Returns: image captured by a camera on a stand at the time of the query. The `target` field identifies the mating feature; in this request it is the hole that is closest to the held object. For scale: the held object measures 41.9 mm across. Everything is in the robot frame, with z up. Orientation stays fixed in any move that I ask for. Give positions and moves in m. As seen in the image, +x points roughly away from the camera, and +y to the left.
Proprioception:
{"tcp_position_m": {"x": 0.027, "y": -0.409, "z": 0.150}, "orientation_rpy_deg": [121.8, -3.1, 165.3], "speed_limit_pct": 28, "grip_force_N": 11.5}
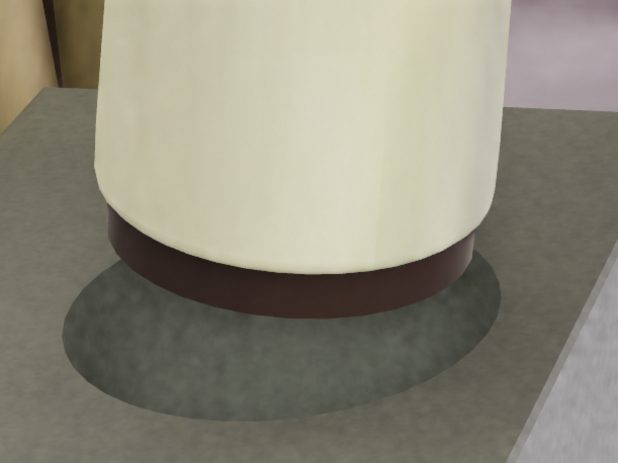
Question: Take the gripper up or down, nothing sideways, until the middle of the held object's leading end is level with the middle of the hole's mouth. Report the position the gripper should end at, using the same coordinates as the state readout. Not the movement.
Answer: {"x": 0.027, "y": -0.409, "z": 0.140}
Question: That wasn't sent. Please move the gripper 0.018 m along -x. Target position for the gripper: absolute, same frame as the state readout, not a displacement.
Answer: {"x": 0.009, "y": -0.409, "z": 0.150}
